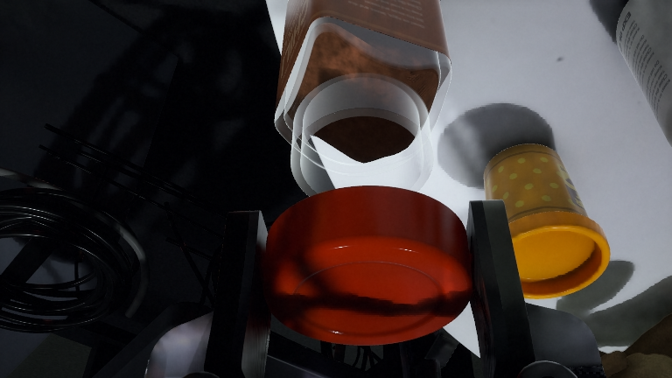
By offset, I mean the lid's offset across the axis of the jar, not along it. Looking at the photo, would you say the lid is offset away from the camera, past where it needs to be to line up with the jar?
No
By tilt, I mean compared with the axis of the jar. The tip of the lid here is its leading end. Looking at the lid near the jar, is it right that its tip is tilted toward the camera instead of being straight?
Yes
